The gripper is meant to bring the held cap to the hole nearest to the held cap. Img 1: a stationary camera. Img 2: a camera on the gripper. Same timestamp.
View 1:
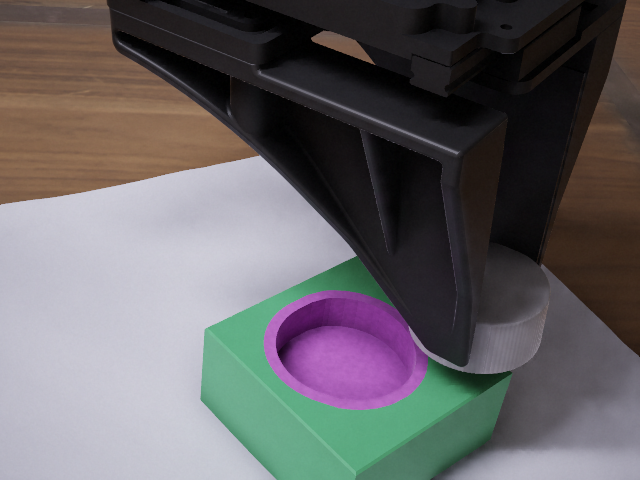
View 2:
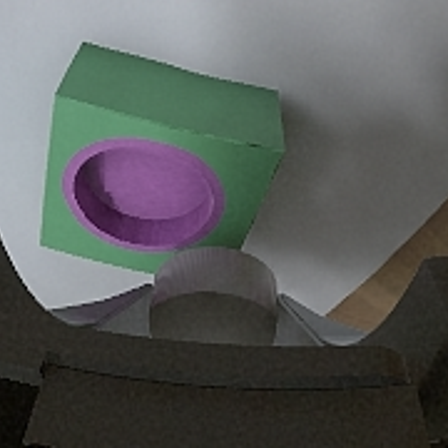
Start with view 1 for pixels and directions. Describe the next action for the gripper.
Tilt the held cap's tail end 5° to the right, pivoting on its leading end. Shift the held cap 34.4 mm to the left and 10.1 mm nearer to the camera. Then guide it straight in.
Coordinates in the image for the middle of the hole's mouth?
(346, 346)
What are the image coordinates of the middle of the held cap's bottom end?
(477, 329)
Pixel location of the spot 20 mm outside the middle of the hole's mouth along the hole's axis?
(356, 293)
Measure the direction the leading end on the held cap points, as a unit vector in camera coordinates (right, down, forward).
[-0.03, 0.80, 0.59]
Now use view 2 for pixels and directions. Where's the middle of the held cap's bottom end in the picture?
(218, 287)
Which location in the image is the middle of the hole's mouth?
(142, 200)
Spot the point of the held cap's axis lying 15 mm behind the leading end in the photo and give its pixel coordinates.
(215, 325)
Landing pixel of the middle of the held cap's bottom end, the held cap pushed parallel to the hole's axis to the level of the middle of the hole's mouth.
(218, 265)
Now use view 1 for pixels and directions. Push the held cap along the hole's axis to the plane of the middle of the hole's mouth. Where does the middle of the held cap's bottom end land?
(470, 352)
